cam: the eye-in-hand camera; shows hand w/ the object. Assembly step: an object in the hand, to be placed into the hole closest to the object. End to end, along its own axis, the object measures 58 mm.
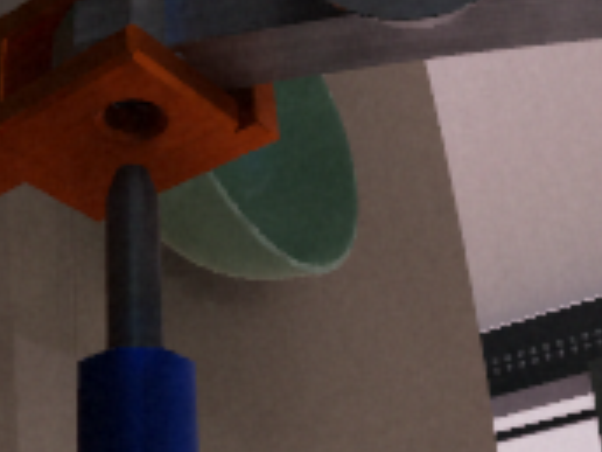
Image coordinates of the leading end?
(131, 170)
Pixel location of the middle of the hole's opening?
(132, 120)
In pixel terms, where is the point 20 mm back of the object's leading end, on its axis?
(134, 330)
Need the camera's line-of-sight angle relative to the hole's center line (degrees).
54.5
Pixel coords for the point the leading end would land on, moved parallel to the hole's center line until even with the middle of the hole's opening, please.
(131, 143)
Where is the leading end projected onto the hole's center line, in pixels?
(133, 147)
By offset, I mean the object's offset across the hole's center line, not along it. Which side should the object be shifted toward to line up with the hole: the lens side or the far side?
the lens side
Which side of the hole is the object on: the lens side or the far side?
the far side
